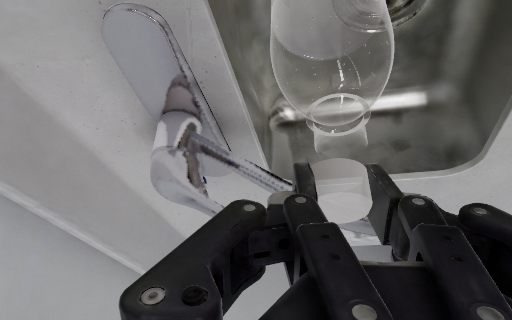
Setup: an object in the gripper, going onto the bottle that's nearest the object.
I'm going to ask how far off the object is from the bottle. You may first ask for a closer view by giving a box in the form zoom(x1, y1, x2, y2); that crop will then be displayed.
zoom(250, 90, 430, 270)
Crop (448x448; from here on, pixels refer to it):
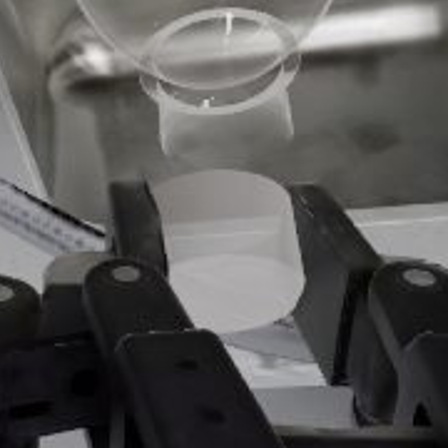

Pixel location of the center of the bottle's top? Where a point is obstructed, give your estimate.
(218, 70)

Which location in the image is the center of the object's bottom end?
(211, 215)

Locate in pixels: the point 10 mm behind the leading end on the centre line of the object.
(217, 261)

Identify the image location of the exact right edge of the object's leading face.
(292, 207)

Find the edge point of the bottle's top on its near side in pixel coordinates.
(213, 16)

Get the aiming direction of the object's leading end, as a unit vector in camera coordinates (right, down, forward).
[0.03, -0.81, 0.58]

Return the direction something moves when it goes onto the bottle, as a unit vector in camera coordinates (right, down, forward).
[0.03, -0.84, 0.54]

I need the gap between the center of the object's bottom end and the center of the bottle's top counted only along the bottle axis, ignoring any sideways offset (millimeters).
34

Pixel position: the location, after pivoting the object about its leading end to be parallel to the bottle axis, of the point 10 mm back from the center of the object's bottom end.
(216, 262)

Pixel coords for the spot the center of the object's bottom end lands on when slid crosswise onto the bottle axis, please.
(234, 212)

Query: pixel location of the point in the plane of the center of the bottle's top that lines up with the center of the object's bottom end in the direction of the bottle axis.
(198, 73)

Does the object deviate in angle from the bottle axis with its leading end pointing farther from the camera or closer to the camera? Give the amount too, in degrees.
3 deg farther

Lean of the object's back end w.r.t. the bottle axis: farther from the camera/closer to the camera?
Closer

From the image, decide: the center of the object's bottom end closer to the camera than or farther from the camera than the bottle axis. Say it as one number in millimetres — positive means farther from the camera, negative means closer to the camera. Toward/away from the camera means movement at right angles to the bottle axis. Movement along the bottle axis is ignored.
0
